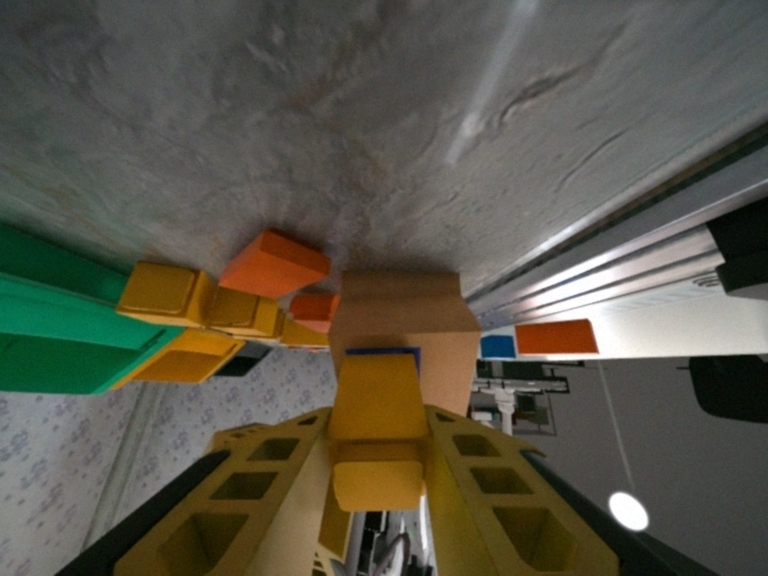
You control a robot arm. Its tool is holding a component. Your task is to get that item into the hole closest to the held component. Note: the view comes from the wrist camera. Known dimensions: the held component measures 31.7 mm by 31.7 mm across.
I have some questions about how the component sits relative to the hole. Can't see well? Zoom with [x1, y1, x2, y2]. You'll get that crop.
[230, 340, 460, 570]
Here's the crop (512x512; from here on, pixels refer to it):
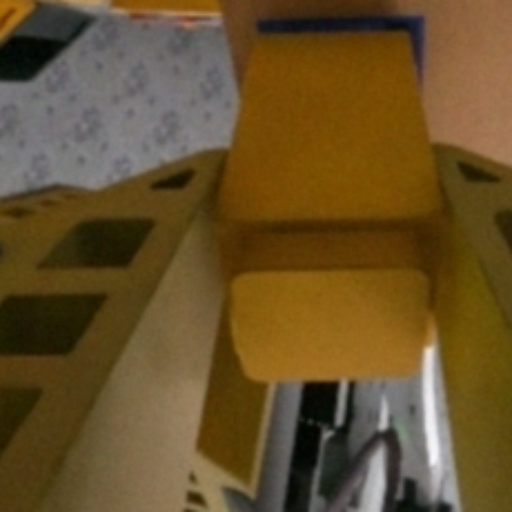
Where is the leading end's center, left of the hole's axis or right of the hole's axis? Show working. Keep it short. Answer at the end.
Leading end at (333, 91), hole at (343, 77)
Gap along the axis ≈ 3.8 mm
Pushed straight in, it lands at (333, 77)
Its miss has a component of 10.3 px left
Scale that way ≈ 4.46 px/mm
Offset = 10.3 / 4.46 = 2.3 mm
Answer: Left
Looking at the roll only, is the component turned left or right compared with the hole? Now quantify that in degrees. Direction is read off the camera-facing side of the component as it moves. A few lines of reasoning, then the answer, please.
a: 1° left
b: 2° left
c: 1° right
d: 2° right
Across its leading end, its midline runs from (260, 92) to (405, 89)
Matched to the hole, that would run from (260, 94) to (405, 87)
So it's rolled about 2° right
Answer: d
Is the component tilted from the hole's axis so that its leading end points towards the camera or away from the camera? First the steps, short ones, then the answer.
Leading end at (333, 91)
30 mm back along its center line: (332, 231)
If it were straight, that would be at (328, 241)
The difference has a component of 9.0 px towards the camera
At about 3.44 px/mm, that's 9.0 / 3.44 = 2.6 mm
Its back end leans asin(2.6 / 30) = 5° that way, so its leading end points away from the camera
Answer: Away
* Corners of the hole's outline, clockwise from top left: (262, 24), (418, 20), (415, 124), (279, 127)
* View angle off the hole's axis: 49°
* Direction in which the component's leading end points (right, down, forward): [-0.01, -0.38, 0.92]
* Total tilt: 5°
